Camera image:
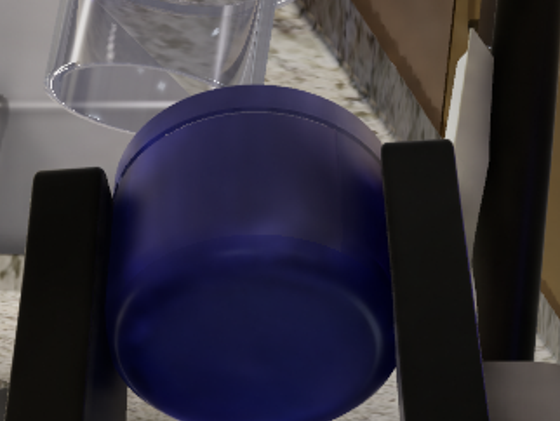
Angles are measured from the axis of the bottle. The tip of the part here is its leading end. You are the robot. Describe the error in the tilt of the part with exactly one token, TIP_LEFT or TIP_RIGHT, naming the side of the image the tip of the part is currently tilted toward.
TIP_LEFT
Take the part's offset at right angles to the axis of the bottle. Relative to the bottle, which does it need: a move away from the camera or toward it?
away
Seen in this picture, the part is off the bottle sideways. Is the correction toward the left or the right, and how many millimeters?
Toward the left, 13.2 mm
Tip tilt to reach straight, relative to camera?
31° toward the camera.
